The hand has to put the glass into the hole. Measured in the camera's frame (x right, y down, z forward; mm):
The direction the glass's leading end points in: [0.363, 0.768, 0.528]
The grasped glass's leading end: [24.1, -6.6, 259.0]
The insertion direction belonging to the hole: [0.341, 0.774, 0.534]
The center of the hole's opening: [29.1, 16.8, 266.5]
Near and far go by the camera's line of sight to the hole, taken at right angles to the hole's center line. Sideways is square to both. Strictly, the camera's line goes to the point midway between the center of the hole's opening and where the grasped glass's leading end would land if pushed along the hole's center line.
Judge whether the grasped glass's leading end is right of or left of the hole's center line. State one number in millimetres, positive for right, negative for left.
4.1
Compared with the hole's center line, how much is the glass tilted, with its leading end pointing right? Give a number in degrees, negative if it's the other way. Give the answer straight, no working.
1
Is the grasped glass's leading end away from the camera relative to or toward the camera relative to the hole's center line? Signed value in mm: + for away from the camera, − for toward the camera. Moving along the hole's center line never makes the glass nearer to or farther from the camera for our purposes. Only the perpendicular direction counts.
6.6
